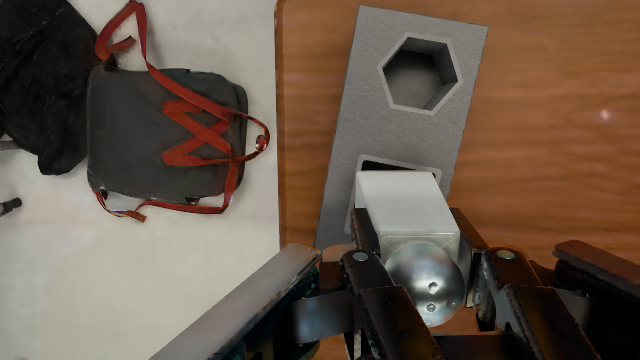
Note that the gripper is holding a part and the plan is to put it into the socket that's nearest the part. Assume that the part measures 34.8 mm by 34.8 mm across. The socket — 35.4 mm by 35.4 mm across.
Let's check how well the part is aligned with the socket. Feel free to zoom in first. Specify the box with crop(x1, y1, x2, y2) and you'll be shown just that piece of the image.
crop(250, 90, 500, 340)
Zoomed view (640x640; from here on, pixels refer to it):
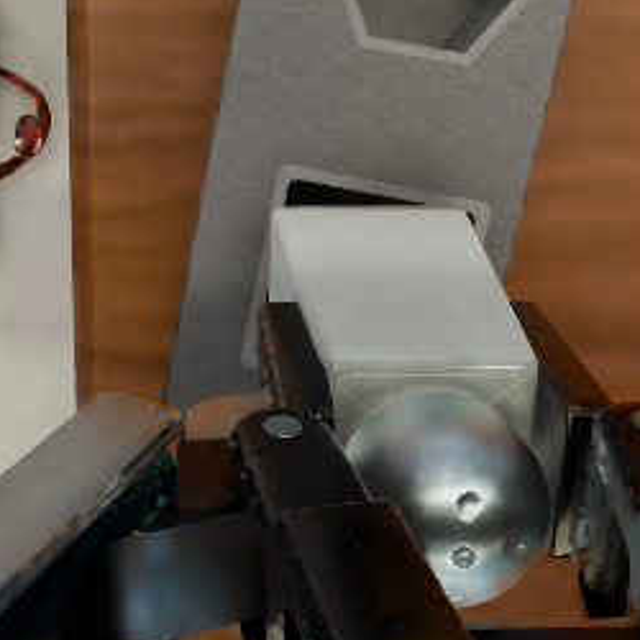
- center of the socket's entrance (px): [363, 286]
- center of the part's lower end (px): [363, 293]
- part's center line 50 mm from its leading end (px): [415, 430]
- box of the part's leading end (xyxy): [267, 203, 464, 377]
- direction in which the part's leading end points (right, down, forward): [0.01, -0.33, 0.94]

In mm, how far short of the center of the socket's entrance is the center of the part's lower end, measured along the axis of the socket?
Hard to tell from nearly end-on: about 0 to 18 mm. A look from the side would help.
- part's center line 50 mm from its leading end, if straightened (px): [388, 372]
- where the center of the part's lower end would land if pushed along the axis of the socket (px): [361, 287]

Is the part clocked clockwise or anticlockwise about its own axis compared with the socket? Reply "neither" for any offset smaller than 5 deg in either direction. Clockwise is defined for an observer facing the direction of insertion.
anticlockwise

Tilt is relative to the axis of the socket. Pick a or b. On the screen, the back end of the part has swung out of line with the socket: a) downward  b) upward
a

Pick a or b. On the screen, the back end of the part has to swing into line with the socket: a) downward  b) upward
b
